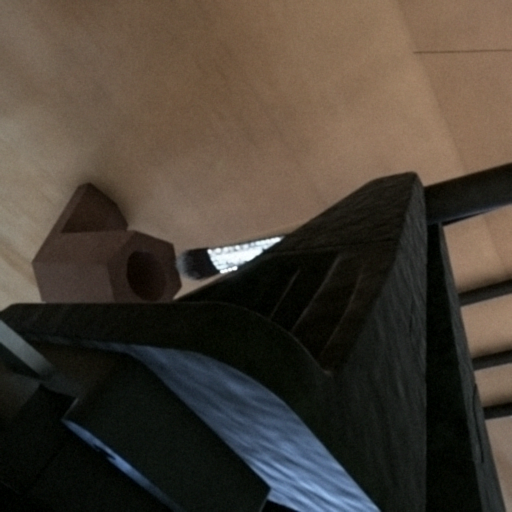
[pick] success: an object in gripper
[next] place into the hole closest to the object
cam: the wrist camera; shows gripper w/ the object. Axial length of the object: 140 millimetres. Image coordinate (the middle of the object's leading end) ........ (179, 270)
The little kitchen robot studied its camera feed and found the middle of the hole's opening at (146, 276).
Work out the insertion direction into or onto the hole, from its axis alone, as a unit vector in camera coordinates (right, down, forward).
[-0.73, -0.01, 0.68]

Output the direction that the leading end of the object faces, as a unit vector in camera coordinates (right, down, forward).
[-0.78, 0.20, 0.60]

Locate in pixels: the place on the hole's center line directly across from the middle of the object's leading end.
(154, 277)

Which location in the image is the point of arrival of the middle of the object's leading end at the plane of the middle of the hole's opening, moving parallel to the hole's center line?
(171, 269)

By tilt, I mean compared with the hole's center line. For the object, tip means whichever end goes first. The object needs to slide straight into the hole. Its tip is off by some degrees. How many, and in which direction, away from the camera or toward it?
5 degrees, toward the camera.

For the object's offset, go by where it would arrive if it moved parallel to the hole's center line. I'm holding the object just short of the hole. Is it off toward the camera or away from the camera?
It's off away from the camera.

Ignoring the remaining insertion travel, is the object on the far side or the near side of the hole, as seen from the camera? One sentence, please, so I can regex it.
It is on the far side.

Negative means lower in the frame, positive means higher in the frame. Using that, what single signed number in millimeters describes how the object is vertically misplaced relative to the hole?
+2.3 mm

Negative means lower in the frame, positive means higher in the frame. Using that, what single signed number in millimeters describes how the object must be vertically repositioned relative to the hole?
-2.3 mm

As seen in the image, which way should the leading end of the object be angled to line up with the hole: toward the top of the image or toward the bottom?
top

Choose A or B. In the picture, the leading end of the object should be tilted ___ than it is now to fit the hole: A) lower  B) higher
B
